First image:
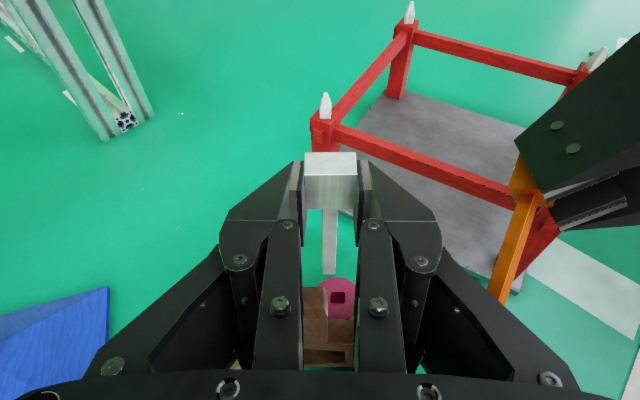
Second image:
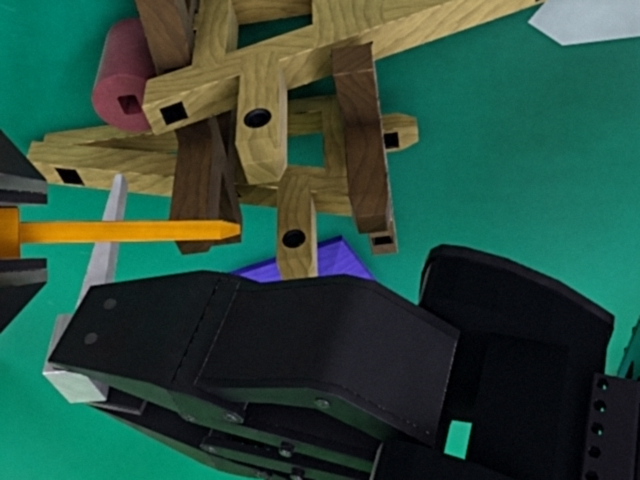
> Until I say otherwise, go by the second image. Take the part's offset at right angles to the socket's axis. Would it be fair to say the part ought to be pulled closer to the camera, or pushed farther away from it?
pulled
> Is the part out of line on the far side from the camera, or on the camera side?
On the far side from the camera, 5.5 mm.
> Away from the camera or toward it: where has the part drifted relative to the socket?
Away from it
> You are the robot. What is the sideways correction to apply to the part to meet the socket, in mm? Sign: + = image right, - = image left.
-2.5 mm
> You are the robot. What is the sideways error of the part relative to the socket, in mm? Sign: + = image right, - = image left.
+2.5 mm
